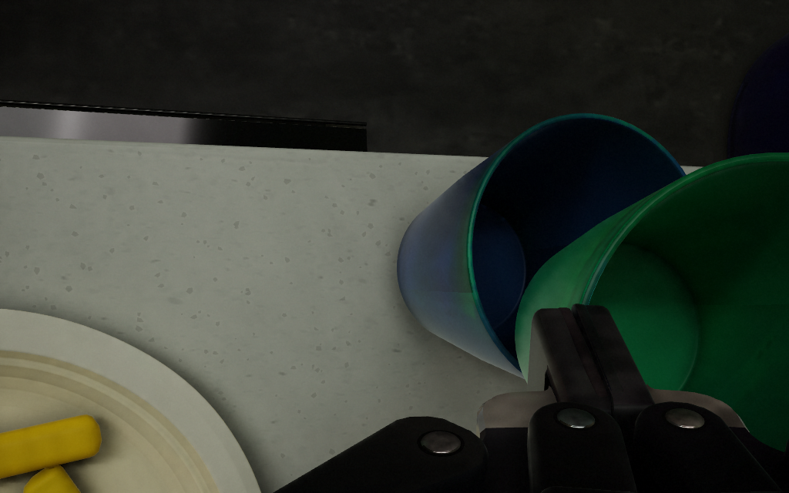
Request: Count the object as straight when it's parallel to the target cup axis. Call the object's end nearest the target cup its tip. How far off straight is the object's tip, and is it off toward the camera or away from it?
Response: 14°, away from the camera
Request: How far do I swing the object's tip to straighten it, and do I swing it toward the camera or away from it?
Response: 14°, toward the camera
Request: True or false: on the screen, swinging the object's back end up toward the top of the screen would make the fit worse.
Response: False
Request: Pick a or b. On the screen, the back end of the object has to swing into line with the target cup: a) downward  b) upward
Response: b
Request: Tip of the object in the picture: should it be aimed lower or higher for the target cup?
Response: lower
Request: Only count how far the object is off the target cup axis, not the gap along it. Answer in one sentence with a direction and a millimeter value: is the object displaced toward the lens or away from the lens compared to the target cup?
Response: It is displaced 3.2 mm toward the lens.
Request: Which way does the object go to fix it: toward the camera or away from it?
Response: Away from the camera, 3.2 mm.
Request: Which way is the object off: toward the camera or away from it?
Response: Toward the camera, 3.2 mm.
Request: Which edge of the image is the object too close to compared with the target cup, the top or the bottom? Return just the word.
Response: bottom
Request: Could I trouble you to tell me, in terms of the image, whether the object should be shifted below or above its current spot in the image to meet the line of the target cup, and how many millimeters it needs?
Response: Above, 21.3 mm
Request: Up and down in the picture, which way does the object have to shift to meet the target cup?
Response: Up
